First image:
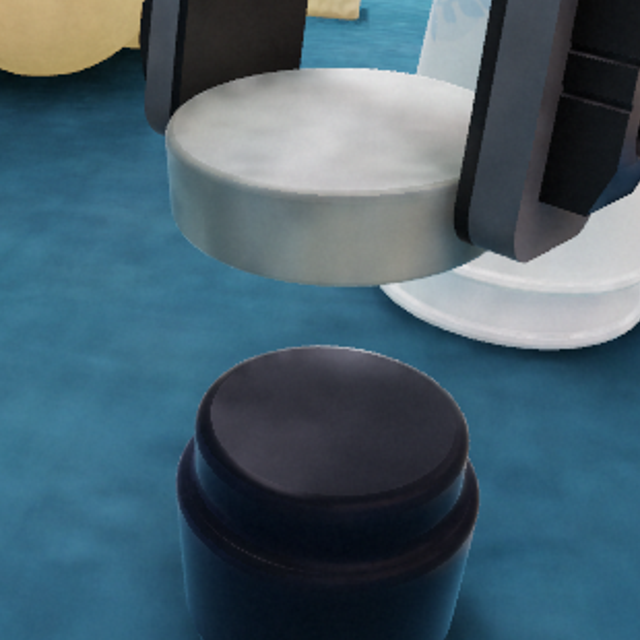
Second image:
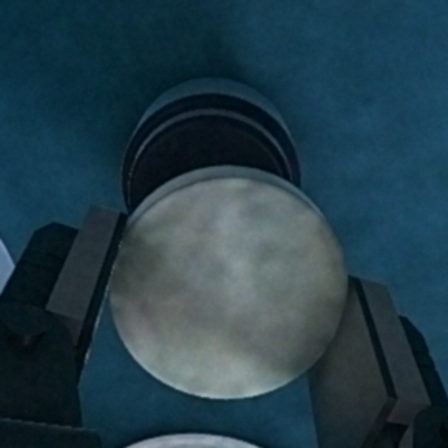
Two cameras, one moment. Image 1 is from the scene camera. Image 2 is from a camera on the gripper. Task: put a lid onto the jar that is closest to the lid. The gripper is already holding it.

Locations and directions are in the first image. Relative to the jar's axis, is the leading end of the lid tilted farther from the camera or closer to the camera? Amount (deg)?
Farther, 4°
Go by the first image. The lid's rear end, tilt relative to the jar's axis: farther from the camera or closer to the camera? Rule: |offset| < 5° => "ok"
ok
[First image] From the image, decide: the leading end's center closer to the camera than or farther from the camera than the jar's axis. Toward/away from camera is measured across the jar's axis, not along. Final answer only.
Farther
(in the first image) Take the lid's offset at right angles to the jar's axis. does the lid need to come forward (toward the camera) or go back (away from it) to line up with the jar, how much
forward, 6.5 mm
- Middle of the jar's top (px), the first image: [333, 413]
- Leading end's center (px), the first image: [342, 200]
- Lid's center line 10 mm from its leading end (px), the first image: [343, 120]
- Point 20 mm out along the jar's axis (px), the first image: [346, 271]
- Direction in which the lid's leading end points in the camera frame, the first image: [-0.06, 0.88, 0.47]
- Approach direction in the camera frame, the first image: [-0.12, 0.91, 0.40]
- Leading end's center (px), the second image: [226, 274]
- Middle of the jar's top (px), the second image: [210, 198]
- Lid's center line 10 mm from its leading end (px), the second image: [229, 294]
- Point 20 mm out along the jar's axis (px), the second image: [208, 232]
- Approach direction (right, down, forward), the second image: [0.02, -0.17, 0.99]
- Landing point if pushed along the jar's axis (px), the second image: [225, 224]
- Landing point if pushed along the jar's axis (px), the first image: [326, 383]
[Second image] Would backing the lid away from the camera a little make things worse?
Yes
